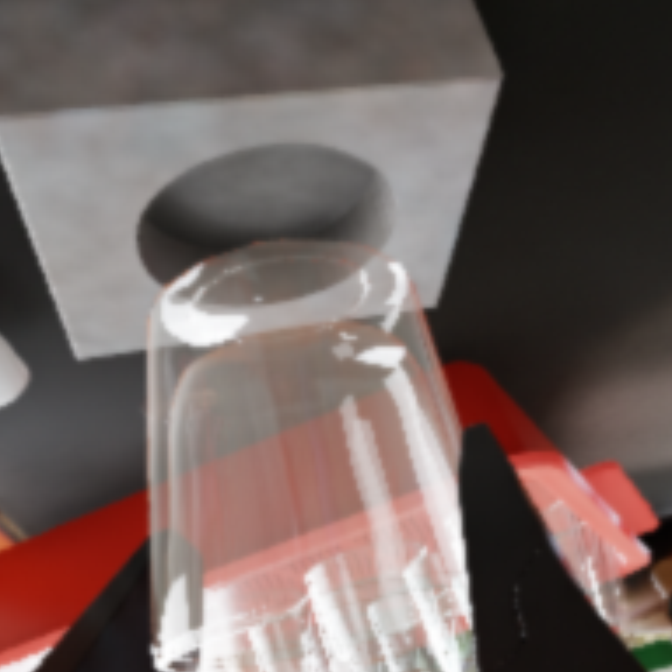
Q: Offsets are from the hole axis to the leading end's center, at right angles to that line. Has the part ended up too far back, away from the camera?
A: No
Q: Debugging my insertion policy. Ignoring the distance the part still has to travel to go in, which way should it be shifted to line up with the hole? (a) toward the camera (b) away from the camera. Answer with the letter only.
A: b
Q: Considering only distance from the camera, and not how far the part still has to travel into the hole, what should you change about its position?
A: Move it farther from the camera
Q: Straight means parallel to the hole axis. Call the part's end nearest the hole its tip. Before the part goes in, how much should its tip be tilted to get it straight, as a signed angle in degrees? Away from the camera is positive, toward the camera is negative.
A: +5°
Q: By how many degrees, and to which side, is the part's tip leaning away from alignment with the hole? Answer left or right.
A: 2 degrees, right
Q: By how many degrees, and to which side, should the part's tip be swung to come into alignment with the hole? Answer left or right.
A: 2 degrees, left
